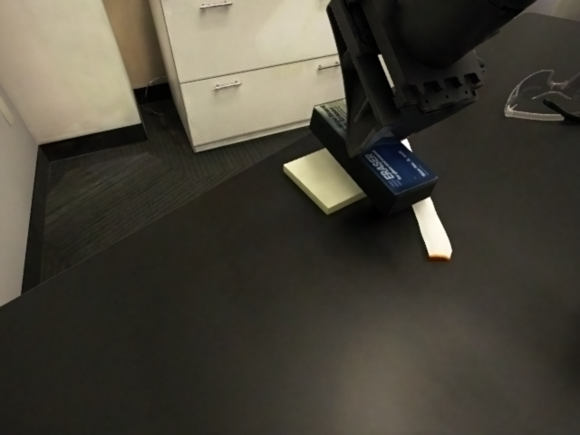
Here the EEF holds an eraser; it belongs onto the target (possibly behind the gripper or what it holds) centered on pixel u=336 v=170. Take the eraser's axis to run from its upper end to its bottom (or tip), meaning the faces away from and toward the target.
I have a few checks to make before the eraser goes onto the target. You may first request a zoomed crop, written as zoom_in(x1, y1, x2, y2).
zoom_in(200, 40, 520, 360)
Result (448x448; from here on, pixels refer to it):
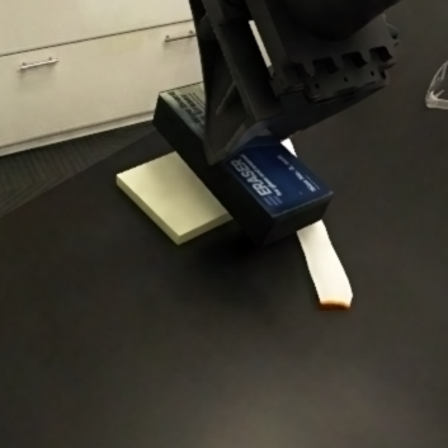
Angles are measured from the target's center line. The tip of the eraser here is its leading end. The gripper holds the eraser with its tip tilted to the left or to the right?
The tip is tilted to the left.
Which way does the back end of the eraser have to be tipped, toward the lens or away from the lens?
Away from the lens
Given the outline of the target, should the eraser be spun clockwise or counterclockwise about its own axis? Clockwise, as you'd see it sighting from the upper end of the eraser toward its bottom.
Counterclockwise
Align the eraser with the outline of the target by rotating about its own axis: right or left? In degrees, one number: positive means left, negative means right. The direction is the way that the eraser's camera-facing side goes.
-2
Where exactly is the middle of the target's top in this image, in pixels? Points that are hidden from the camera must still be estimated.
[190, 183]
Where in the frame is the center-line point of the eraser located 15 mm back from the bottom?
[237, 153]
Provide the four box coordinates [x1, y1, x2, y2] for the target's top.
[115, 140, 270, 236]
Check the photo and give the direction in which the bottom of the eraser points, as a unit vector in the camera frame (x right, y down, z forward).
[-0.11, 0.61, 0.78]
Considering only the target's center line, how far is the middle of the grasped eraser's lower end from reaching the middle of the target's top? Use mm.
14 mm
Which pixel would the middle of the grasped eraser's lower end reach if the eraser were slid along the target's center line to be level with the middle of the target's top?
[229, 185]
